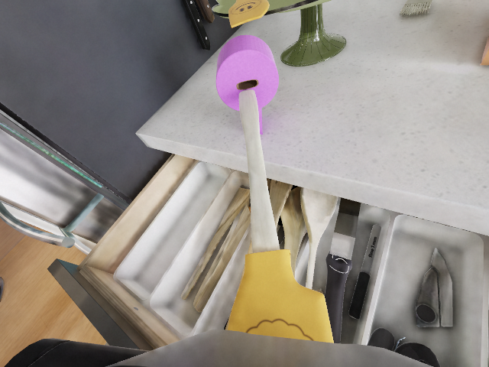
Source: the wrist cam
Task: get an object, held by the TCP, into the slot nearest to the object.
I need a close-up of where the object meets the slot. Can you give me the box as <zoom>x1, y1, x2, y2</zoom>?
<zoom>200, 50, 300, 150</zoom>
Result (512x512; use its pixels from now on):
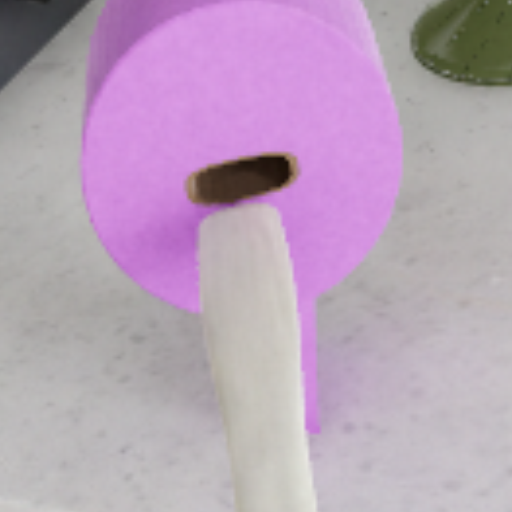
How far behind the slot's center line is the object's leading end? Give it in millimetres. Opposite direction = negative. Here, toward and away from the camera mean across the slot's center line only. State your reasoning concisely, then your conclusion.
Leading end at (237, 212), slot at (241, 178)
Gap along the axis ≈ 9.1 mm
Pushed straight in, it lands at (235, 191)
Its miss has a component of 11.9 px away from the viewer
Scale that way ≈ 4.24 px/mm
Offset = 11.9 / 4.24 = 2.8 mm
Final answer: 2.8
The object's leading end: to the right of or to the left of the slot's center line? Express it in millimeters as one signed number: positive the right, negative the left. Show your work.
Leading end at (237, 212), slot at (241, 178)
Gap along the axis ≈ 9.1 mm
Pushed straight in, it lands at (235, 191)
Its miss has a component of 7.8 px to the left
Scale that way ≈ 4.4 px/mm
Offset = 7.8 / 4.4 = 1.8 mm
Final answer: -1.8
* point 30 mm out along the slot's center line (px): (249, 251)
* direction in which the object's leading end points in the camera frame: [-0.06, -0.83, 0.55]
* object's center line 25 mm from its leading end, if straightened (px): (243, 275)
